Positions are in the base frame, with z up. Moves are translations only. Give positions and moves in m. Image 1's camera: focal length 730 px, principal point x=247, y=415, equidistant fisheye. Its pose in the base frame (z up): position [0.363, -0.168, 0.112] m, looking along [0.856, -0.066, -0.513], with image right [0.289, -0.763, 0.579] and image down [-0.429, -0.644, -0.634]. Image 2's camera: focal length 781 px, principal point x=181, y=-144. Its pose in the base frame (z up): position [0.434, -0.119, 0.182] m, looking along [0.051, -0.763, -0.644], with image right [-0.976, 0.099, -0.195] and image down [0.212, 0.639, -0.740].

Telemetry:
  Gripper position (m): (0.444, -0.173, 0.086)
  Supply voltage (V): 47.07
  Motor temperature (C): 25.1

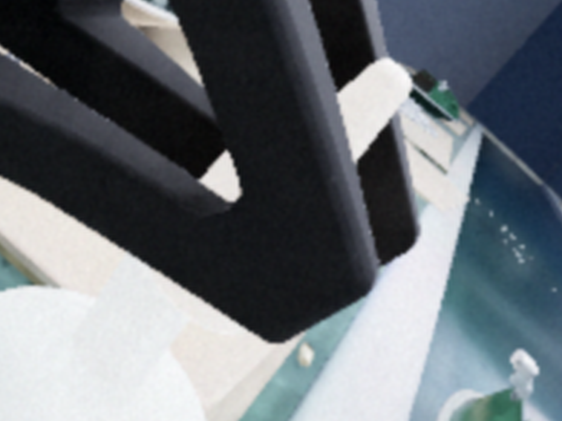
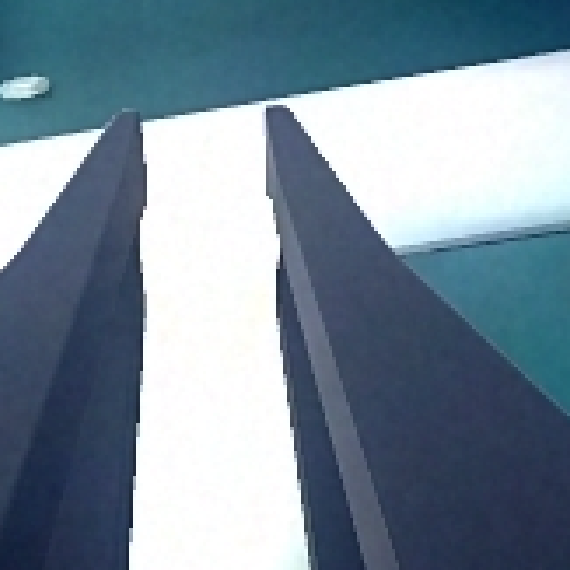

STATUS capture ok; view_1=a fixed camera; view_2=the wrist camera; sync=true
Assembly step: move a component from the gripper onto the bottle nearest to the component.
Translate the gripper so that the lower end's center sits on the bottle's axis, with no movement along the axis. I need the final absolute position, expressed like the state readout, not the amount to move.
(0.449, -0.168, 0.086)
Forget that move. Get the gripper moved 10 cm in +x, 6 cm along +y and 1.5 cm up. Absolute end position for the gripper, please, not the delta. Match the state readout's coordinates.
(0.544, -0.113, 0.101)
